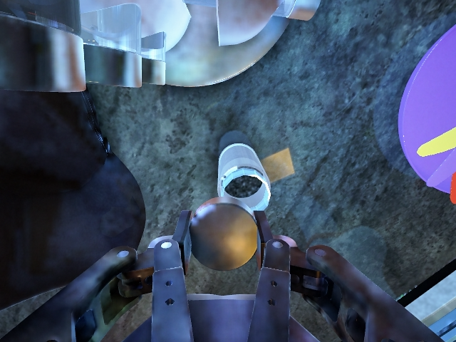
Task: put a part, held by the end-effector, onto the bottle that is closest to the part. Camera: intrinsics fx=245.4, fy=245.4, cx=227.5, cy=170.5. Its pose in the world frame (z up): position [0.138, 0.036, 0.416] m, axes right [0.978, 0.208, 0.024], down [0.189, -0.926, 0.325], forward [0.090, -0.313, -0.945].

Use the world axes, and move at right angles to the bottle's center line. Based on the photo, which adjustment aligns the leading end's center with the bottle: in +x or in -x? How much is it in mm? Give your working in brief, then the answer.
Move right ≈ 17.4 mm, along [0.95, 0.31, 0.00]
Move away from the camera ≈ -8.0 mm, along [0.31, -0.95, 0.00]
x: 17.4 × 0.95 + -8.0 × 0.31 = 14.0 mm
Answer: +x, 14.0 mm
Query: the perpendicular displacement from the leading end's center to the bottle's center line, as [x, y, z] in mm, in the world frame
[14.1, 13.0, 0.0]
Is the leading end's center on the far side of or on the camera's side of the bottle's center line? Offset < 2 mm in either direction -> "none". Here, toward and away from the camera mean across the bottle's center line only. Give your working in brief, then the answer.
Leading end at (223, 228), bottle at (245, 196)
Gap along the axis ≈ 26.9 mm
Pushed straight on, it lands at (223, 208)
Its miss has a component of 9.6 px away from the camera
Scale that way ≈ 1.21 px/mm
Offset = 9.6 / 1.21 = 7.9 mm
Answer: Far side
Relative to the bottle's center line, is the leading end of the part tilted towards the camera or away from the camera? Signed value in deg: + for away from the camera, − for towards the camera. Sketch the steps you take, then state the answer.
If it were straight, the part would be seen about 32° from end-on
It's seen about 22° from end-on
Its rear end leans 32 - 22 = 10° towards the camera, so its leading end points away from the camera
Answer: 10
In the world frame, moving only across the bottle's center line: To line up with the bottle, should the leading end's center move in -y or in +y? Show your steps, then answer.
Move right ≈ 17.4 mm, along [0.95, 0.31, 0.00]
Move away from the camera ≈ -8.0 mm, along [0.31, -0.95, 0.00]
y: 17.4 × 0.31 + -8.0 × -0.95 = 13.0 mm
Answer: +y
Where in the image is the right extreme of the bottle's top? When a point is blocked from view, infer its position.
(270, 193)
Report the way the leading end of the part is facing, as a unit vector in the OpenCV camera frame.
[-0.01, -0.15, 0.99]
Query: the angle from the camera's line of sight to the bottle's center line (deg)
26°
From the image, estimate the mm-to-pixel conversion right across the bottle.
1.3
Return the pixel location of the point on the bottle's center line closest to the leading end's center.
(249, 214)
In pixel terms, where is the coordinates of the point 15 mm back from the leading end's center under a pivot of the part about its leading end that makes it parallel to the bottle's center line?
(224, 241)
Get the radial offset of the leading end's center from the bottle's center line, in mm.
19.2 mm
